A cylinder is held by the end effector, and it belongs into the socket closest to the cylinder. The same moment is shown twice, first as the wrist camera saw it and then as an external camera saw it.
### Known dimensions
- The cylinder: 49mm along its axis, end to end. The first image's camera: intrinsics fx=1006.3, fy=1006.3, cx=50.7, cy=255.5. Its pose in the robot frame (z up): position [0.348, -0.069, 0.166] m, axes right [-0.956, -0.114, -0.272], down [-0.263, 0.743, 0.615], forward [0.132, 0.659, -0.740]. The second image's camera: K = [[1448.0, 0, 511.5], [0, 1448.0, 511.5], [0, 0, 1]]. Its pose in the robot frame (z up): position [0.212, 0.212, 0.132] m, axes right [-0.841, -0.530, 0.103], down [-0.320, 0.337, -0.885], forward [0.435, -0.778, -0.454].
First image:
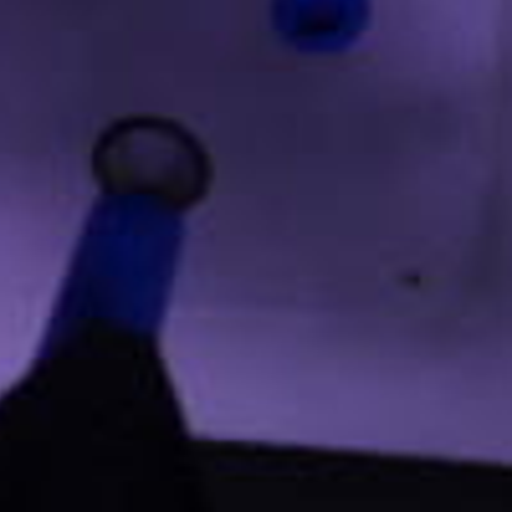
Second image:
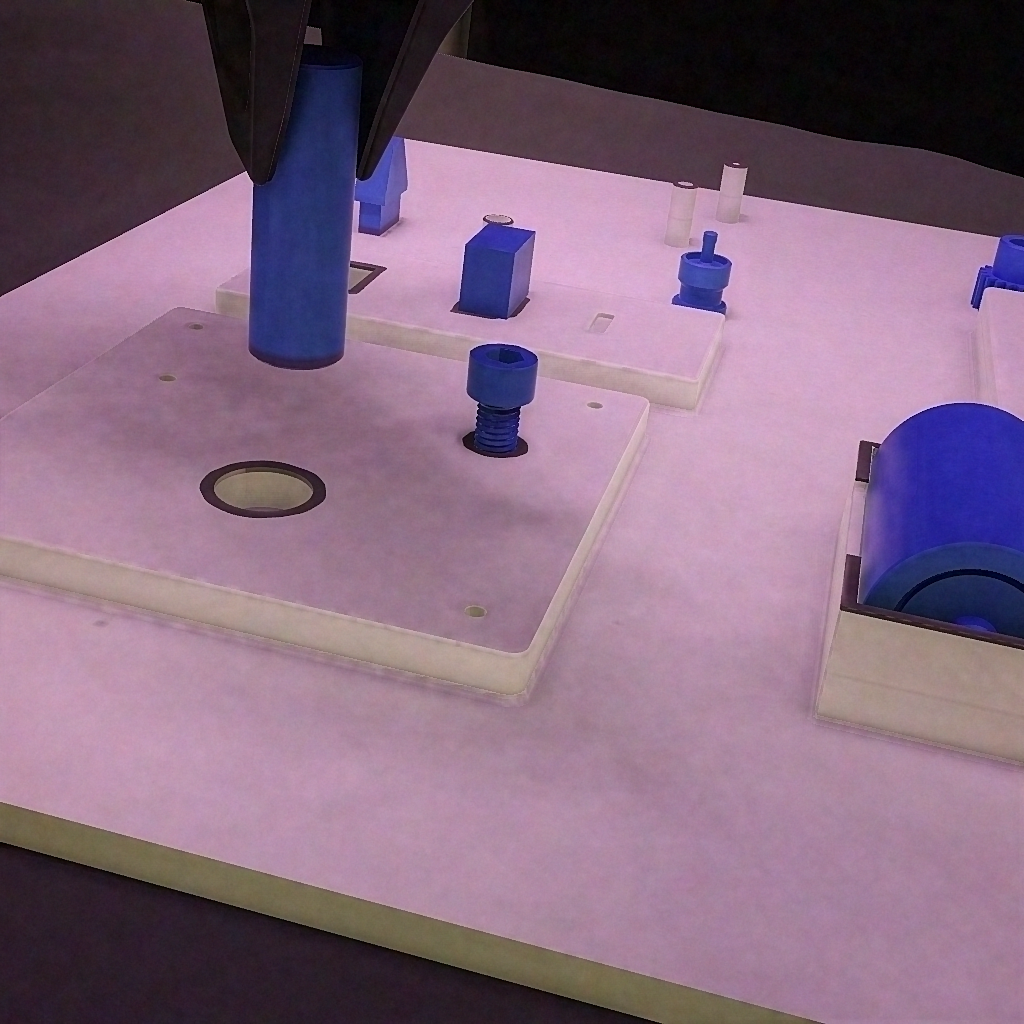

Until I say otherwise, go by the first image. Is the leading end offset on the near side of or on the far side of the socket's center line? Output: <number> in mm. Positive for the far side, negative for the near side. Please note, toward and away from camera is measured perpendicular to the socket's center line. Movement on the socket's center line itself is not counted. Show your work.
The first image: leading end at [135, 227], socket at [150, 169]
The second image: leading end at [296, 352], socket at [263, 488]
Let g be the gap along the axis, d the offset away from the first image's camera, and s the offset to the right in the first image
s ≈ 0.9 mm
In the first image it looks 9.5 mm out along the axis: 0.58 g + 0.81 d = 9.5
In the second image it looks 23.3 mm out along the axis: 0.89 g - 0.31 d - 0.32 s = 23.3
Solving: g = 24.5 mm, d = -5.8 mm
Answer: -5.8

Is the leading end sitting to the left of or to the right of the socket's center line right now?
Right
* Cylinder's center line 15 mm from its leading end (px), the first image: [116, 288]
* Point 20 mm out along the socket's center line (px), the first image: [126, 235]
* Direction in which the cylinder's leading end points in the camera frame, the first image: [0.25, -0.63, 0.74]
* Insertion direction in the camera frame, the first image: [0.27, -0.61, 0.74]
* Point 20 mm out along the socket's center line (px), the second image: [266, 382]
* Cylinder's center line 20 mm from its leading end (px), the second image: [301, 238]
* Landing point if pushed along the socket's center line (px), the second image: [291, 481]
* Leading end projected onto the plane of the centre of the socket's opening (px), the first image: [164, 145]
